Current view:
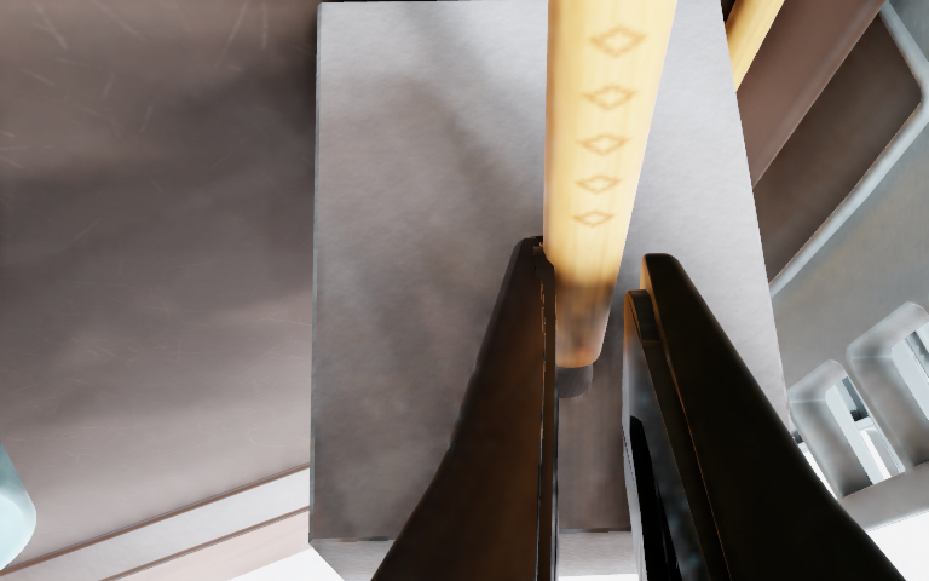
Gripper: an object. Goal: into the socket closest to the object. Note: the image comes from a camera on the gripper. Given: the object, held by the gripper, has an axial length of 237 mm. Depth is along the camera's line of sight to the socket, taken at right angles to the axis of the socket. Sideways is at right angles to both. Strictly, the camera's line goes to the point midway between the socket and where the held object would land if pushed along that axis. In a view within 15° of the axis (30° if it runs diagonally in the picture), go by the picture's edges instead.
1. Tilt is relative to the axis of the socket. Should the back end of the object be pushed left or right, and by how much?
Right, 5°
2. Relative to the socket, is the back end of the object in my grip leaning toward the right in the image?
No
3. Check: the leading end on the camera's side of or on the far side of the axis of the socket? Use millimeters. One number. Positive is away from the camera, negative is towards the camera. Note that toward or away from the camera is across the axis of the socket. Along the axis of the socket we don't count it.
2.3
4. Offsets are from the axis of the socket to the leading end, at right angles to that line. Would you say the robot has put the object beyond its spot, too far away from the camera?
Yes
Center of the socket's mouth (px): [559, 365]
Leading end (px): [571, 342]
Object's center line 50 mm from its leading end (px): [598, 108]
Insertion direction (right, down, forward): [-0.03, 0.37, 0.93]
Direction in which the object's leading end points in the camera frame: [0.06, 0.39, 0.92]
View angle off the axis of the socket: 19 deg
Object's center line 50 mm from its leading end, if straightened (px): [665, 121]
